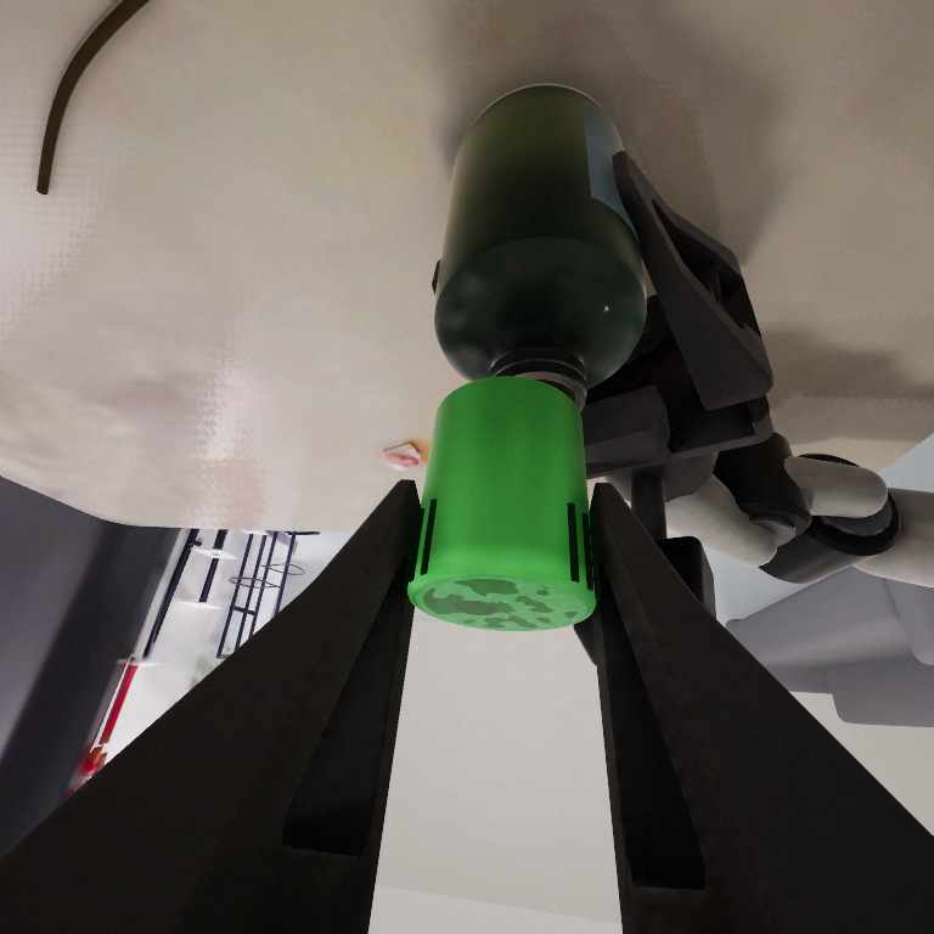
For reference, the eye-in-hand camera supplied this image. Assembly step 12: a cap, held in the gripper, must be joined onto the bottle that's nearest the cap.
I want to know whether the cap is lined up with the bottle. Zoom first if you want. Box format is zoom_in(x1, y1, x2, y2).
zoom_in(250, 270, 670, 690)
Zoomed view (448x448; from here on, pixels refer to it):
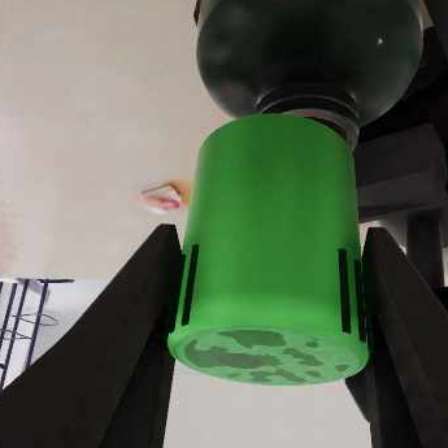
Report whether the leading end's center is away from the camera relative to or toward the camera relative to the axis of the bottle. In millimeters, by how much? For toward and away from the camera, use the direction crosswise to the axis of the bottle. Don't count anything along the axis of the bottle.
3.3 mm toward
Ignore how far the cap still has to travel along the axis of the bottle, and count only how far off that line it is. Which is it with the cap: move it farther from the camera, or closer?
Move it farther from the camera, 3.3 mm.
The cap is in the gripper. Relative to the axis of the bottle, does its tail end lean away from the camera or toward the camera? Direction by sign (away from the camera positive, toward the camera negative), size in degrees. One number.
-7
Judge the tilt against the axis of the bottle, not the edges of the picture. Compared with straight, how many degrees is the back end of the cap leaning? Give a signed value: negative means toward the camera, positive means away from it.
-7°
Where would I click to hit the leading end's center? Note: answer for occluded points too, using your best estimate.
(274, 168)
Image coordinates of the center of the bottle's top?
(305, 144)
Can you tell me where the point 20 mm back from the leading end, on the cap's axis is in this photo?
(270, 242)
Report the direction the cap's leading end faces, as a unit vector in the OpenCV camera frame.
[0.08, -0.82, 0.56]
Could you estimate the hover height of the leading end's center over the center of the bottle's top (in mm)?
9.2
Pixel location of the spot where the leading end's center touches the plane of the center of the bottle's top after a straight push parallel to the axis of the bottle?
(275, 136)
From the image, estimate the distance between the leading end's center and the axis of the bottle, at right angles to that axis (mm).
8.2
